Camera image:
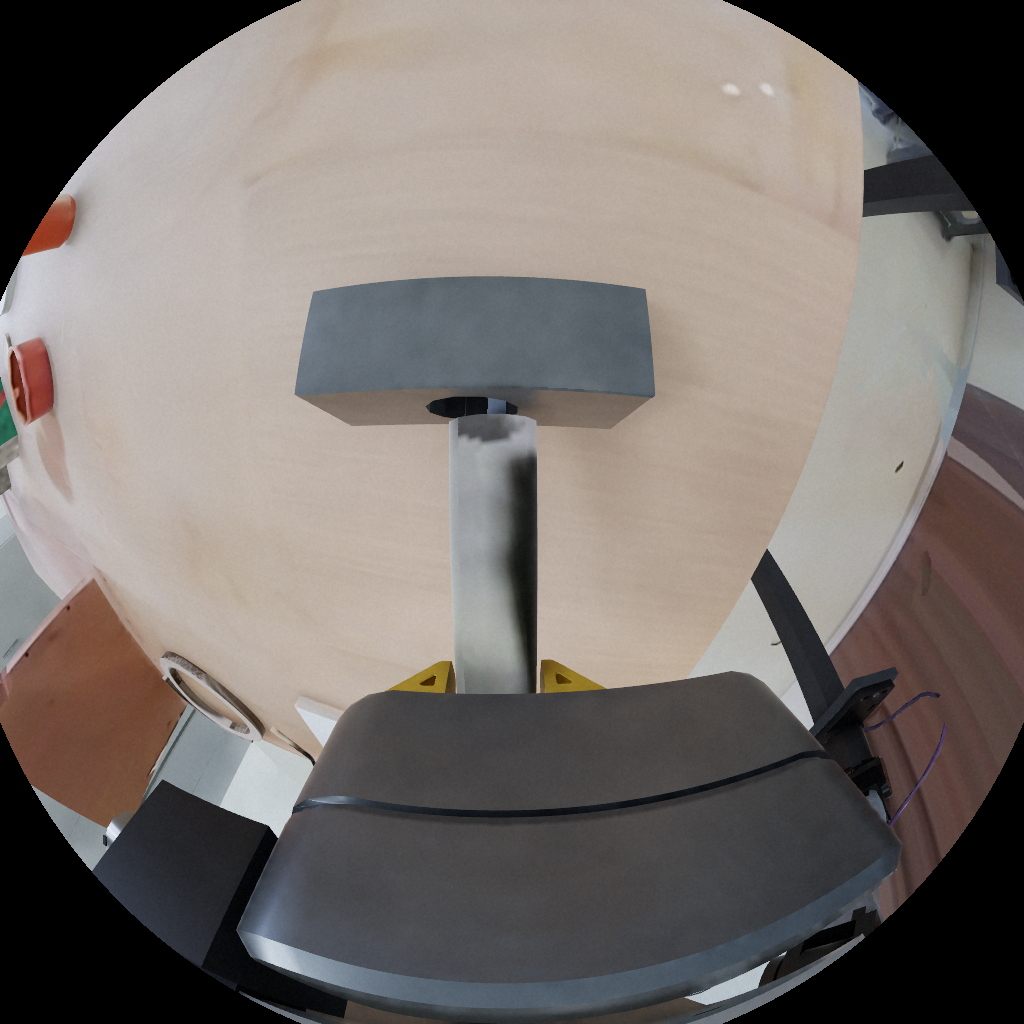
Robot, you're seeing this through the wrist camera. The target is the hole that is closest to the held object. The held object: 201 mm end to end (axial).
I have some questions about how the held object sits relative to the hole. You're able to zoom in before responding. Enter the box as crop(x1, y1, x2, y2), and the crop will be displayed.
crop(290, 260, 690, 660)
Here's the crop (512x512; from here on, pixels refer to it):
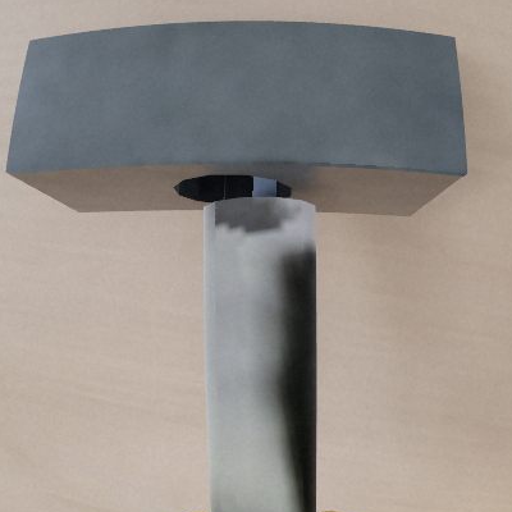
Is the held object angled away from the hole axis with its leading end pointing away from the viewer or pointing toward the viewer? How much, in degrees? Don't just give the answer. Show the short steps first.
Leading end at (259, 207)
50 mm back along its center line: (258, 415)
If it were straight, that would be at (255, 416)
The difference has a component of 1.4 px away from the viewer
At about 0.82 px/mm, that's 1.4 / 0.82 = 1.7 mm
Its rear end leans asin(1.7 / 50) = 2° that way, so its leading end points toward the viewer
Answer: Toward, 2°
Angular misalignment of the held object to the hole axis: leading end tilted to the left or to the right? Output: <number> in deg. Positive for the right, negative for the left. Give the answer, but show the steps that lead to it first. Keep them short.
Leading end at (259, 207)
50 mm back along its center line: (258, 415)
If it were straight, that would be at (255, 416)
The difference has a component of 3.3 px to the right
At about 4.16 px/mm, that's 3.3 / 4.16 = 0.8 mm
Its rear end leans asin(0.8 / 50) = 1° that way, so its leading end points to the left
Answer: -1
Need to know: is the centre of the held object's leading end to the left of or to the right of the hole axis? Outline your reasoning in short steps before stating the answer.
Leading end at (259, 207), hole at (233, 191)
Gap along the axis ≈ 4.1 mm
Pushed straight in, it lands at (260, 191)
Its miss has a component of 27.0 px to the right
Scale that way ≈ 4.14 px/mm
Offset = 27.0 / 4.14 = 6.5 mm
Answer: Right
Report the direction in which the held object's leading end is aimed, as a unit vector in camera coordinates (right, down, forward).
[0.01, -1.00, -0.04]
